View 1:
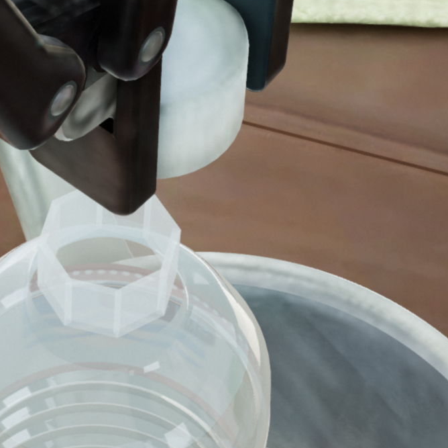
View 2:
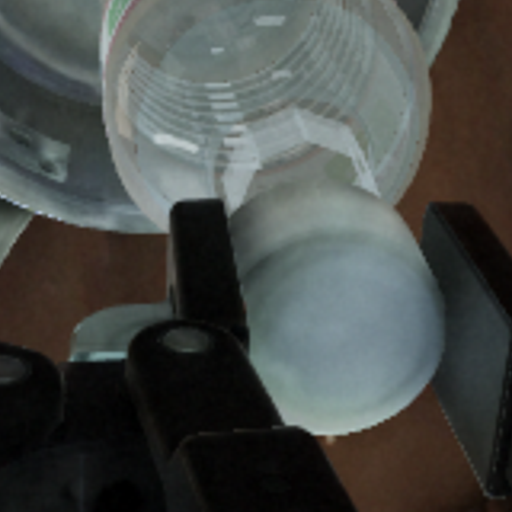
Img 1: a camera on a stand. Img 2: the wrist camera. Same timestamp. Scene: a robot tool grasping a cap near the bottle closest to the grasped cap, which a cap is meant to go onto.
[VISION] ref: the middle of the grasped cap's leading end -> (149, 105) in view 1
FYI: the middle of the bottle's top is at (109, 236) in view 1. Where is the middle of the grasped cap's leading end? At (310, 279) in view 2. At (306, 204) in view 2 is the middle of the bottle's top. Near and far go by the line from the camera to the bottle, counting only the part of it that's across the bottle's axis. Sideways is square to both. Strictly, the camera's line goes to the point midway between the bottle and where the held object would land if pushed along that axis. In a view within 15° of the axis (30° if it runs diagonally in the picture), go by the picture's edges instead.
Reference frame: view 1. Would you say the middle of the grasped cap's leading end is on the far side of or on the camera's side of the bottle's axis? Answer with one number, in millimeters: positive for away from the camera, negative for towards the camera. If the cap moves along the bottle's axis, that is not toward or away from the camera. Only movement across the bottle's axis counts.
2.3
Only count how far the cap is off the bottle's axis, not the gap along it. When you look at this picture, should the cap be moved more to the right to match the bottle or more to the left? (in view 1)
left
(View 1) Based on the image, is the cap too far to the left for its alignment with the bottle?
No
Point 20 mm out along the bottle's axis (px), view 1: (112, 165)
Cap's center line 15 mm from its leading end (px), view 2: (329, 332)
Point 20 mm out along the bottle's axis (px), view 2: (328, 257)
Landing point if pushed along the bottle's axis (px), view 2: (276, 186)
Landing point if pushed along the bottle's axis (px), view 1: (141, 227)
